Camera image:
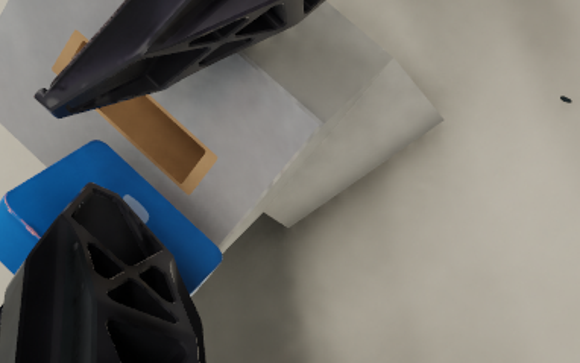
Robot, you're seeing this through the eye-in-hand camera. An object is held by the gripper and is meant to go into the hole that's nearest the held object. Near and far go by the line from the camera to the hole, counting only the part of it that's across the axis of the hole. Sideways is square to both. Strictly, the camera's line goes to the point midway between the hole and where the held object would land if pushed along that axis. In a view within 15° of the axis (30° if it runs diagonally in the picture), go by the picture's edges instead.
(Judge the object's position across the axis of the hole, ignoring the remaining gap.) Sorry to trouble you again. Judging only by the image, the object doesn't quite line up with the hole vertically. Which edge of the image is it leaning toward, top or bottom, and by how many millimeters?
Bottom, 17 mm

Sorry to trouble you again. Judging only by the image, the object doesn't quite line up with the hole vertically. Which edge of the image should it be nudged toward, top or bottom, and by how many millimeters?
Top, 17 mm

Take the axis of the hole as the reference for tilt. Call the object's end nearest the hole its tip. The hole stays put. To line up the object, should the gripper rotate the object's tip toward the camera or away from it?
Rotate the tip 4° toward the camera.

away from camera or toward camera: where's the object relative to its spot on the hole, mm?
toward camera, 1 mm

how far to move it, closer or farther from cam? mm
farther, 1 mm
